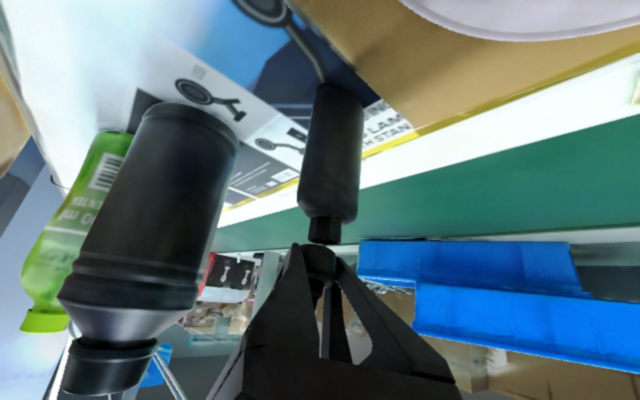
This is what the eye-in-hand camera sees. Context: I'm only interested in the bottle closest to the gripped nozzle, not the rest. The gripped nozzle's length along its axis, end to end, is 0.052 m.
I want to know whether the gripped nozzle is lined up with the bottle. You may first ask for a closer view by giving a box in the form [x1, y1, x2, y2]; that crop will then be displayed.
[260, 210, 360, 310]
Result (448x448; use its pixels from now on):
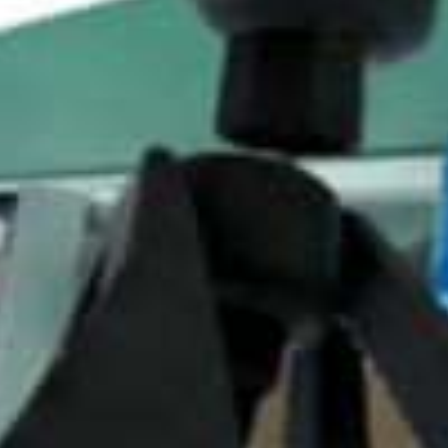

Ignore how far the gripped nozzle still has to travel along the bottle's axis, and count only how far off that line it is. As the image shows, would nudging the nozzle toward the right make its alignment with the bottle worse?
No

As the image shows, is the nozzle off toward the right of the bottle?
No

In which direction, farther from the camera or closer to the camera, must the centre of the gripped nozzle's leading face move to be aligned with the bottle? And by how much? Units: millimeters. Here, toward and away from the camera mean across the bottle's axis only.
Can't tell exactly from this view: probably between 9.0 mm closer and 5.0 mm farther. I'd look again from closer, or from another side.

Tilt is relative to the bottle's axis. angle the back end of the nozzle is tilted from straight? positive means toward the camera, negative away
+20°

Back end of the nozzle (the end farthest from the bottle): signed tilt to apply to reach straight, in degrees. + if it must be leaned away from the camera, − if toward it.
20°

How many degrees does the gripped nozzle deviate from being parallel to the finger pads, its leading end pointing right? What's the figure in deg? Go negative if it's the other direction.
0

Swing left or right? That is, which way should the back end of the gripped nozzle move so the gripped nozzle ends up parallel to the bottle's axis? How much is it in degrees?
1° left
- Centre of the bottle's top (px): [288, 144]
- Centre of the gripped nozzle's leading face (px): [243, 200]
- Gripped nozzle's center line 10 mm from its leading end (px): [234, 270]
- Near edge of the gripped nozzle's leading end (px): [248, 150]
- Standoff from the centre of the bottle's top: 8.4 mm
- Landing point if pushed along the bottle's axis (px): [252, 138]
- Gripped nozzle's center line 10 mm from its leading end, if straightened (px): [233, 277]
